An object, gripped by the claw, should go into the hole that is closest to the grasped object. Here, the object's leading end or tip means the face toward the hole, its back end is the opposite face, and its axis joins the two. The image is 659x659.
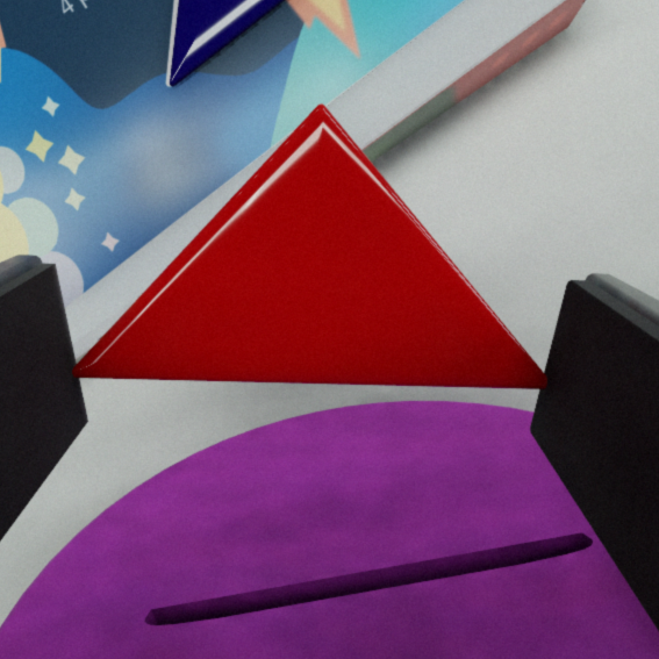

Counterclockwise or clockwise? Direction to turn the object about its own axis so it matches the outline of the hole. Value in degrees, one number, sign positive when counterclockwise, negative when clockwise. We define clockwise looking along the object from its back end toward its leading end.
3

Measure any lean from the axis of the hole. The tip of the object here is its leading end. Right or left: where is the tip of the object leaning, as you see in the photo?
left

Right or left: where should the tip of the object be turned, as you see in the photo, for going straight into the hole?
right

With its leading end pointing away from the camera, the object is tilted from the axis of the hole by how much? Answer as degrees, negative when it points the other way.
-9

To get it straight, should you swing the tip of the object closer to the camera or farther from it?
farther

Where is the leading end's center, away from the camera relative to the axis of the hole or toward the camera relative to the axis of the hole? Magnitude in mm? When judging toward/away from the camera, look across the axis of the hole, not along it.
Away, 11.7 mm
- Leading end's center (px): [314, 383]
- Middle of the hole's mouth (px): [368, 580]
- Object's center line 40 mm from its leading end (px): [320, 119]
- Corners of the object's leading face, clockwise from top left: [71, 379], [78, 375], [543, 386], [550, 391]
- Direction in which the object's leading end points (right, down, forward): [-0.03, 0.94, 0.35]
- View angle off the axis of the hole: 45°
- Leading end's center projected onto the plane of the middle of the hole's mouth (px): [343, 542]
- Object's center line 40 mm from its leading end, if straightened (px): [266, 118]
